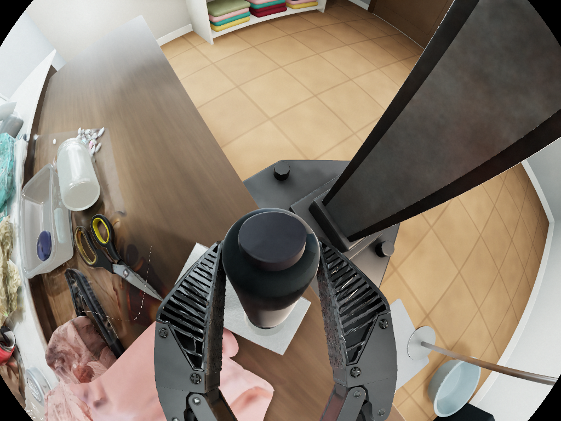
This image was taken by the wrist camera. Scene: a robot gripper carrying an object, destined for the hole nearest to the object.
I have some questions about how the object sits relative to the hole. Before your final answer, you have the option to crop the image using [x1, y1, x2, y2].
[130, 161, 390, 421]
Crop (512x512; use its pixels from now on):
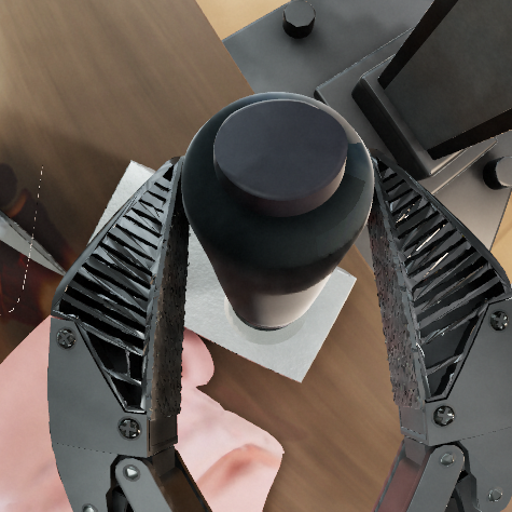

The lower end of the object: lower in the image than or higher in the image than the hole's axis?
Higher

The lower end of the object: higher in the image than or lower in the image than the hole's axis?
Higher

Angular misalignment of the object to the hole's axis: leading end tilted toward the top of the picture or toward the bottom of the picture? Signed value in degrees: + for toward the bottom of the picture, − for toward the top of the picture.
+24

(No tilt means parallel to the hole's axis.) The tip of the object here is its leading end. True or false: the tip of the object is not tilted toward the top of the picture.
True

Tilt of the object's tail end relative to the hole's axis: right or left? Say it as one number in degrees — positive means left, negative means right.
-1
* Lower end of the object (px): [270, 292]
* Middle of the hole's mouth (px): [266, 305]
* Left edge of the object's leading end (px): [231, 291]
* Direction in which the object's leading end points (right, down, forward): [-0.07, 0.64, 0.77]
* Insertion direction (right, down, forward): [-0.05, 0.27, 0.96]
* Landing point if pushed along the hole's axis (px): [270, 289]
